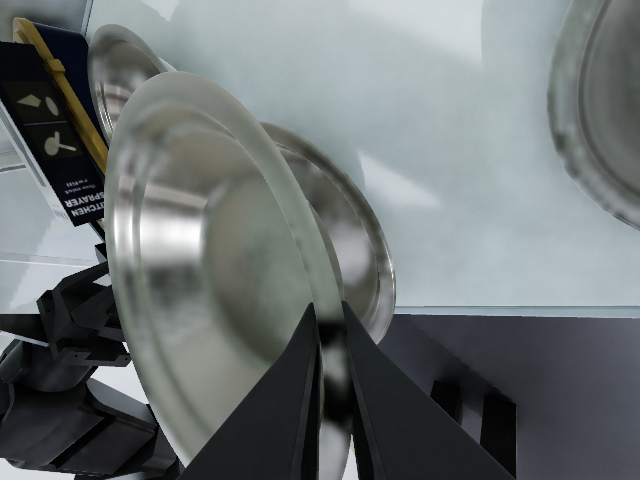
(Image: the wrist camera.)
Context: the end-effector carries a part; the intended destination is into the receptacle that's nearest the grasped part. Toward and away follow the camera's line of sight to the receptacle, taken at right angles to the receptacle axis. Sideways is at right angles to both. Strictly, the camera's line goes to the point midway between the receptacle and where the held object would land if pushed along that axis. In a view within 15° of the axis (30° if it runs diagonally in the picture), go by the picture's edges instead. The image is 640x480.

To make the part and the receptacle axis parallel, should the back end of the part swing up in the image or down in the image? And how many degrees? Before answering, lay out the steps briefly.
Leading end at x=260, y=277
50 mm back along its center line: x=200, y=297
If it were straight, that would be at x=207, y=317
The difference has a component of 20.5 px up in the image
At about 1.51 px/mm, that's 20.5 / 1.51 = 13.6 mm
Its back end leans asin(13.6 / 50) = 16° that way, so its leading end points down in the image
=> 16 degrees down

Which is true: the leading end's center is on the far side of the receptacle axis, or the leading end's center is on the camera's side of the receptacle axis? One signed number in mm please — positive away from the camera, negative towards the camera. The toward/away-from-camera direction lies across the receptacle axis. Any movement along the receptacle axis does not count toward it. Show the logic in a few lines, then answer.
Leading end at x=260, y=277, receptacle at x=268, y=260
Gap along the axis ≈ 37.1 mm
Pushed straight in, it lands at x=289, y=256
Its miss has a component of 19.1 px towards the camera
Scale that way ≈ 0.64 px/mm
Offset = 19.1 / 0.64 = 29.8 mm
=> -29.8
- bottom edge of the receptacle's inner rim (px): x=338, y=355
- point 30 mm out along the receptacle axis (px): x=246, y=276
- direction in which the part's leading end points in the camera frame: [0.61, -0.14, 0.78]
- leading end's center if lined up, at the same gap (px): x=240, y=280
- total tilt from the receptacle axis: 17 degrees
